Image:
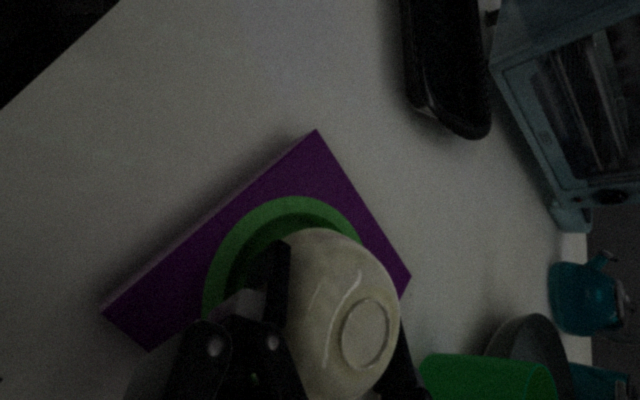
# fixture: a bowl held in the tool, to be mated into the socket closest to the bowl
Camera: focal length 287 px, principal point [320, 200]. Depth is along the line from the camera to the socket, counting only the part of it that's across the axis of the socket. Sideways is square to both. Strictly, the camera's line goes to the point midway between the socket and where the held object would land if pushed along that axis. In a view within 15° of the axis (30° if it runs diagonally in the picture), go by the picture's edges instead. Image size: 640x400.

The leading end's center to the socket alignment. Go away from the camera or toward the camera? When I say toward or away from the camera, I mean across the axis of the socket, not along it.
toward
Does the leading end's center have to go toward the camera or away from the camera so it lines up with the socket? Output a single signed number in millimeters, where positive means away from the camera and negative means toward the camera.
-4.0
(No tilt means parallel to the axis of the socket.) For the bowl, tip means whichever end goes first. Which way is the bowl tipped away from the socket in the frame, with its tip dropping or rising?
rising
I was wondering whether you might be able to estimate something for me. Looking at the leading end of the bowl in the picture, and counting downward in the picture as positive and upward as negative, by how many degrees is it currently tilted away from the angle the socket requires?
-6°
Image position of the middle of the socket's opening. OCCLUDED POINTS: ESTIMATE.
[304, 295]
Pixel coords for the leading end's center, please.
[315, 307]
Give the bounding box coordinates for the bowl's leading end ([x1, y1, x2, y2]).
[237, 227, 371, 394]
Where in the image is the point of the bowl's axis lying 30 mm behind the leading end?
[355, 327]
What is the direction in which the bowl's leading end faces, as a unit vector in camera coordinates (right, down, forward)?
[-0.59, 0.03, 0.81]
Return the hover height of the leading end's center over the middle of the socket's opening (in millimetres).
5.6 mm
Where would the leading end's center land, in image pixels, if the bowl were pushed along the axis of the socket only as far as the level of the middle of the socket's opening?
[308, 306]
